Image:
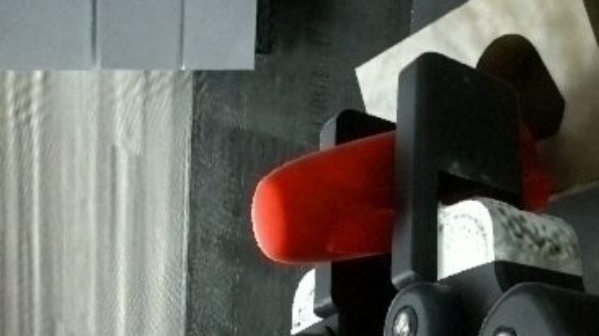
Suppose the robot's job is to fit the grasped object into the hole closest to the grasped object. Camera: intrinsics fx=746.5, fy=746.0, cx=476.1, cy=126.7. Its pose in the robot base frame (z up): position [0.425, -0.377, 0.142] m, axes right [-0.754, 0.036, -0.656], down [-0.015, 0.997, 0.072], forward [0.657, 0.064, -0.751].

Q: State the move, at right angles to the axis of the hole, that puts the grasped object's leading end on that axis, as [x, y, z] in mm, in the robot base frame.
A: [0.3, -13.9, 0.0]
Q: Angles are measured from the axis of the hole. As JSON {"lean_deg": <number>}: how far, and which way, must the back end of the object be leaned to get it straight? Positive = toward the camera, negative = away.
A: {"lean_deg": 5}
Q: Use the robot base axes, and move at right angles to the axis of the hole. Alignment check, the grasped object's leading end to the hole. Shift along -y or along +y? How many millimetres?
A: -y, 14 mm
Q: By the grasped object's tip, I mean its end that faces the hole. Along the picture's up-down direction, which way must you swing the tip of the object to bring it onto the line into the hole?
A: Downward
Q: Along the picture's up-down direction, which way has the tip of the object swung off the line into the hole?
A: Upward
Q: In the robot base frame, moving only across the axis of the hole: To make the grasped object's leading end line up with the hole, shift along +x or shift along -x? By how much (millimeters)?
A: 0 mm
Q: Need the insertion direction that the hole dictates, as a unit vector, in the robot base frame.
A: [0.00, 0.00, -1.00]
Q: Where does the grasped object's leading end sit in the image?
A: [512, 170]
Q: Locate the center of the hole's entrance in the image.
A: [512, 97]
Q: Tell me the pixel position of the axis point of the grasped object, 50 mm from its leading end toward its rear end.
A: [276, 221]
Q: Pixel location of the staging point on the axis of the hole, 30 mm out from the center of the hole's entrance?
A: [397, 104]
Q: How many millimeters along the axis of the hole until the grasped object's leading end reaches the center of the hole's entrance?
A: 1 mm
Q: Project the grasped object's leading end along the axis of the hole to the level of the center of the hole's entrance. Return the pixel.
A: [516, 169]
